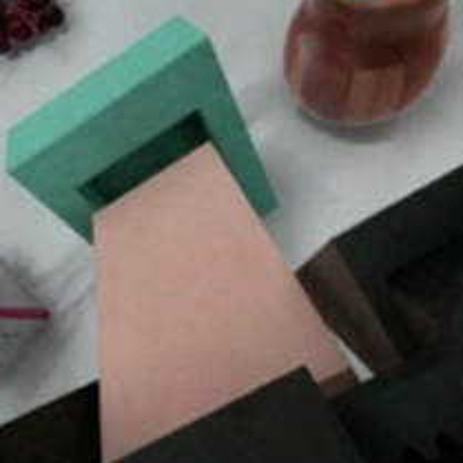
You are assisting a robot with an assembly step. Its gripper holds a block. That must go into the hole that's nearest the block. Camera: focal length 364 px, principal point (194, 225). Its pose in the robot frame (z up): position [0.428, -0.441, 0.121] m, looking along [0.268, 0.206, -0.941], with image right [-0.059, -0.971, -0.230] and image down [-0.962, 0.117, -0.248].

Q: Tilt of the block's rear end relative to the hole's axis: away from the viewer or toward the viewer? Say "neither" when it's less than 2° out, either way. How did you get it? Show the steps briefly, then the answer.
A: Leading end at (183, 220)
50 mm back along its center line: (213, 302)
If it were straight, that would be at (226, 302)
The difference has a component of 6.0 px toward the viewer
At about 1.47 px/mm, that's 6.0 / 1.47 = 4.1 mm
Its rear end leans asin(4.1 / 50) = 5° that way, so its leading end points away from the viewer
Answer: toward
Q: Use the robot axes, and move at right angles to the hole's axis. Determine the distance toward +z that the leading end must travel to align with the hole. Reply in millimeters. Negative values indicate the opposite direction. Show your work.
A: Move to the right ≈ 0.3 mm, along [0.40, -0.91, -0.11]
Move away from the viewer ≈ -11.7 mm, along [-0.43, -0.08, -0.90]
z: 0.3 × -0.11 + -11.7 × -0.9 = 10.5 mm
Answer: 10.5
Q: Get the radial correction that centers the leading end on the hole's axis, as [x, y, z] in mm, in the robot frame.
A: [5.1, 0.7, 10.5]
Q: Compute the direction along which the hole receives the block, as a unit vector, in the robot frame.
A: [0.81, 0.40, -0.43]
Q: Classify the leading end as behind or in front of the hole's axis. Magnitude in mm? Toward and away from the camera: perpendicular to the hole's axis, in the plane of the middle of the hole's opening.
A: 11.7 mm behind
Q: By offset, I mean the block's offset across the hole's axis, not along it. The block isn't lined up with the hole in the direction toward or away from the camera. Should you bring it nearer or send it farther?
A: Nearer
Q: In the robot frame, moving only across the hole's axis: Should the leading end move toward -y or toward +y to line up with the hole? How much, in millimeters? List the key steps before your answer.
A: Move to the right ≈ 0.3 mm, along [0.40, -0.91, -0.11]
Move away from the viewer ≈ -11.7 mm, along [-0.43, -0.08, -0.90]
y: 0.3 × -0.91 + -11.7 × -0.08 = 0.7 mm
Answer: 0.7 mm +y
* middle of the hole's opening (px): (170, 194)
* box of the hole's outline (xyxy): [74, 105, 247, 261]
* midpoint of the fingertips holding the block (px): (231, 321)
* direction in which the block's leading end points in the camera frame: [-0.24, -0.61, 0.76]
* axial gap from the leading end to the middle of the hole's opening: 7.3 mm
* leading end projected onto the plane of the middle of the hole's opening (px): (178, 211)
